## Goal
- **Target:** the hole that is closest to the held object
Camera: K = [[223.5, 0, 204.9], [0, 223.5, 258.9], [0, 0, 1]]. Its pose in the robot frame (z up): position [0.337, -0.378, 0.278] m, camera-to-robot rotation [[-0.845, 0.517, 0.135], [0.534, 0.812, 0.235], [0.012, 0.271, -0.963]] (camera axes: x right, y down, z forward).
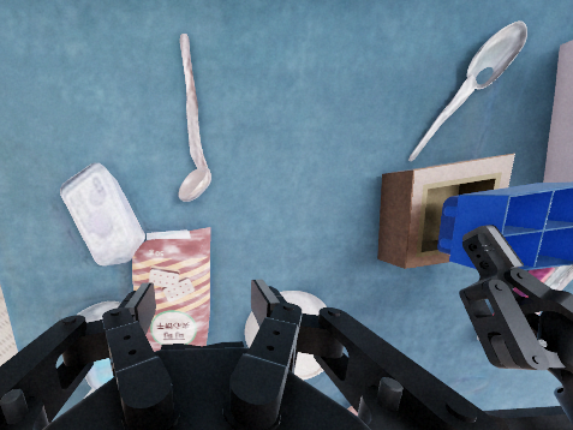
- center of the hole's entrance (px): (456, 216)
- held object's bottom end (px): (471, 222)
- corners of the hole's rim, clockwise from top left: (427, 189), (495, 178), (483, 242), (420, 252)
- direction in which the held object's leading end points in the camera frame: [0.06, -0.29, 0.96]
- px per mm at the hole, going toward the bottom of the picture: 1.0
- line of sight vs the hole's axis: 49°
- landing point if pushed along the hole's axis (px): (457, 220)
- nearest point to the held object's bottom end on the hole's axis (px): (470, 218)

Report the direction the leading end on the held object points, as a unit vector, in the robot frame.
[-0.07, 0.02, -1.00]

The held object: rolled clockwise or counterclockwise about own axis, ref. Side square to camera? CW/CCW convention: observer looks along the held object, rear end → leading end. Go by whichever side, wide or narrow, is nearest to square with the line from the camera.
counterclockwise

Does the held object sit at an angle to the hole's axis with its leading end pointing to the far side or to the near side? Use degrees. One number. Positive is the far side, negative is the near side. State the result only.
4

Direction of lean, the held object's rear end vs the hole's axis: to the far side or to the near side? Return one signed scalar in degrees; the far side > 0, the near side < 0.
-4

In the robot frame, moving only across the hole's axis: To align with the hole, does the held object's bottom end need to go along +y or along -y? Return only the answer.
-y

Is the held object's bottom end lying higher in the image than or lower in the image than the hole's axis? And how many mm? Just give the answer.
lower, 4 mm

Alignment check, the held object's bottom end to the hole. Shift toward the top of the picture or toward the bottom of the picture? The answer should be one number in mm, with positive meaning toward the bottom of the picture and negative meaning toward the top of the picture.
-4

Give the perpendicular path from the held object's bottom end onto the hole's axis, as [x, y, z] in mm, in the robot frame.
[-0.9, -4.2, 0.0]
